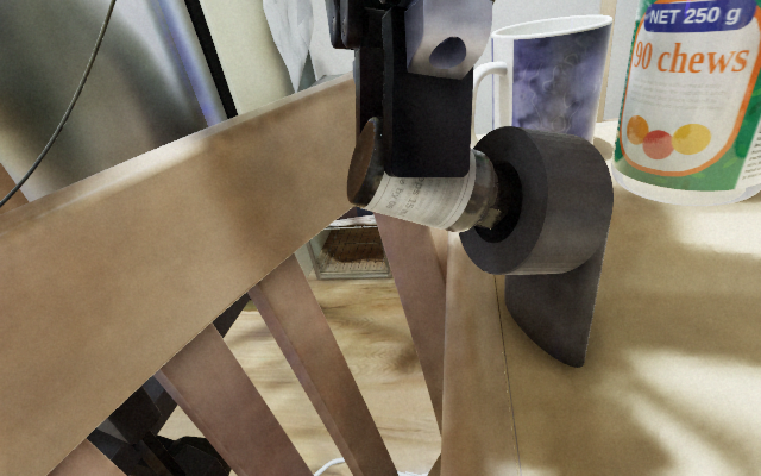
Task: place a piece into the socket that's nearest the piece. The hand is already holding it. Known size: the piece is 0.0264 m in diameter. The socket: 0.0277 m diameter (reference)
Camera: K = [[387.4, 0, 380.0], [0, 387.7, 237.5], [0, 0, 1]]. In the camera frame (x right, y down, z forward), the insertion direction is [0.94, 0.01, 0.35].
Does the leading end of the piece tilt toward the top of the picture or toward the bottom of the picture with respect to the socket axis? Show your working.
Leading end at (493,201)
30 mm back along its center line: (410,175)
If it were straight, that would be at (408,196)
The difference has a component of 21.3 px toward the top of the picture
At about 3.42 px/mm, that's 21.3 / 3.42 = 6.2 mm
Its back end leans asin(6.2 / 30) = 12° that way, so its leading end points toward the bottom of the picture
=> down

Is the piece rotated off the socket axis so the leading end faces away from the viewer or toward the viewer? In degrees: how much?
toward, 2 deg

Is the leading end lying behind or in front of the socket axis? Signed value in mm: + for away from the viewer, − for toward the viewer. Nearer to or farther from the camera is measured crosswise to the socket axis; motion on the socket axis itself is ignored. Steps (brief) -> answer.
Leading end at (493,201), socket at (493,201)
Gap along the axis ≈ 2.4 mm
Pushed straight in, it lands at (499,201)
Its miss has a component of 5.9 px toward the viewer
Scale that way ≈ 1.91 px/mm
Offset = 5.9 / 1.91 = 3.1 mm
=> -3.1
